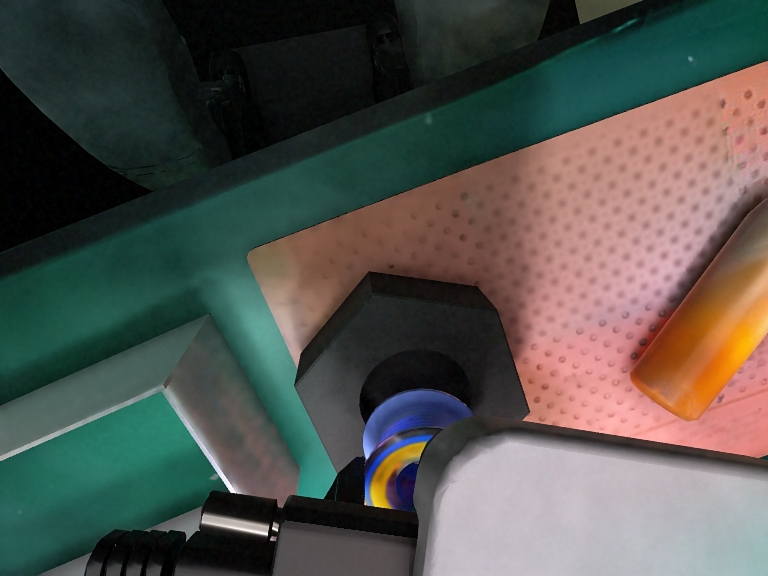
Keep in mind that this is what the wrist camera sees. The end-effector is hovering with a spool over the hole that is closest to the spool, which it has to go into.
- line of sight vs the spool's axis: 34°
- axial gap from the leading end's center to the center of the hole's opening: 13 mm
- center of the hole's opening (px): (415,400)
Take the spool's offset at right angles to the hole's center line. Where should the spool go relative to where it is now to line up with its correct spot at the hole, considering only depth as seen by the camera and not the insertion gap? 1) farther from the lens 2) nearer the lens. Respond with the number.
2
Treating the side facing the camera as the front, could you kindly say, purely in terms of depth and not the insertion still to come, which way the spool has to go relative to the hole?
Toward the front
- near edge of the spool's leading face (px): (408,388)
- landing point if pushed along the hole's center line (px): (416,420)
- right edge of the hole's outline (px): (470,386)
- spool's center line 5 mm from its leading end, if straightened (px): (423,448)
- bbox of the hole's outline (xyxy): [359, 349, 471, 448]
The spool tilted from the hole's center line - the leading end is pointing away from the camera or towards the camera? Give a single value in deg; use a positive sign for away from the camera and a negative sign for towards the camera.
2
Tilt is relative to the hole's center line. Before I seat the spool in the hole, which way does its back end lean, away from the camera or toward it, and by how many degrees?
Toward the camera, by 2 degrees.
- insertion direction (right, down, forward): [-0.08, -0.30, 0.95]
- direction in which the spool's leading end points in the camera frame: [0.04, -0.29, 0.96]
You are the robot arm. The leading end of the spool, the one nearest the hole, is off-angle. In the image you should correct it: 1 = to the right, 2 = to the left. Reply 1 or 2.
2
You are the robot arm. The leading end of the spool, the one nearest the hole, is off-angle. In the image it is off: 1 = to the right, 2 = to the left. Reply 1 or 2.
1
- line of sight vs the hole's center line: 31°
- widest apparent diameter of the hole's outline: 113 px
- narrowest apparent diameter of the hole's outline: 97 px
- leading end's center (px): (421,440)
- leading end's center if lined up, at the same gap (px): (420,419)
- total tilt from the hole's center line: 7°
